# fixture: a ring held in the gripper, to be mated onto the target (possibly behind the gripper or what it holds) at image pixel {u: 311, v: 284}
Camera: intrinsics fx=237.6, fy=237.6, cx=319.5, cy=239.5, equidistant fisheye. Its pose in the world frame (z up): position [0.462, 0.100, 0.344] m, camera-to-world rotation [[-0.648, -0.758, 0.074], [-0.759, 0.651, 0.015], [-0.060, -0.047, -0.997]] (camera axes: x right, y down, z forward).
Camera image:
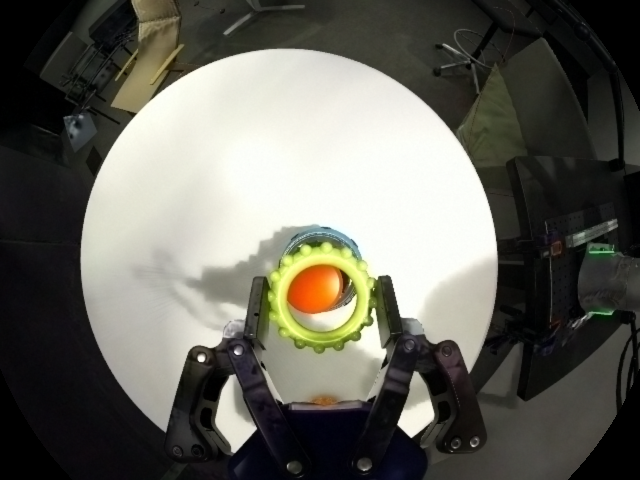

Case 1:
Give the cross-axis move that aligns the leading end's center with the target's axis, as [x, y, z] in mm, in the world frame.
[10.0, 0.5, 0.0]

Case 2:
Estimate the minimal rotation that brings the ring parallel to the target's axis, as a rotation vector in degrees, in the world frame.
[-4, 3, 0]

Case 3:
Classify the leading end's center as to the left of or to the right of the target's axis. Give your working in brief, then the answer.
Leading end at [321, 297], target at [311, 284]
Gap along the axis ≈ 3.6 mm
Pushed straight on, it lands at [322, 296]
Its miss has a component of 10.7 px to the right
Scale that way ≈ 1.56 px/mm
Offset = 10.7 / 1.56 = 6.9 mm
So: Right

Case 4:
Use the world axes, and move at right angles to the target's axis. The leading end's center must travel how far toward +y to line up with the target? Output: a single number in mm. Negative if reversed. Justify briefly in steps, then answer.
Move to the right ≈ -6.8 mm, along [-0.65, -0.76, 0.00]
Move toward the bottom of the picture ≈ -7.3 mm, along [-0.76, 0.65, 0.00]
y: -6.8 × -0.76 + -7.3 × 0.65 = 0.4 mm
So: +0.4

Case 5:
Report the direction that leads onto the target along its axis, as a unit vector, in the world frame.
[0.00, 0.00, -1.00]

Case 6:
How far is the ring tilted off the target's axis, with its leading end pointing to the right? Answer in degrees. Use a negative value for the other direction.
-5

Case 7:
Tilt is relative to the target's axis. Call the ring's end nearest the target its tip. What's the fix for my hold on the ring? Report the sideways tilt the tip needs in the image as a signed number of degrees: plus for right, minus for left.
5°

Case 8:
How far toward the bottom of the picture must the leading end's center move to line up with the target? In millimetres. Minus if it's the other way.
-7.3

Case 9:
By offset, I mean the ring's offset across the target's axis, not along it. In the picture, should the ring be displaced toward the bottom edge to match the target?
No
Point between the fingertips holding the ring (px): [321, 276]
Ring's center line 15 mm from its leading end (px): [322, 301]
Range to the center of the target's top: 15.3 cm
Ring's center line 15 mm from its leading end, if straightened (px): [320, 302]
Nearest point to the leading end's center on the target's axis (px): [310, 285]
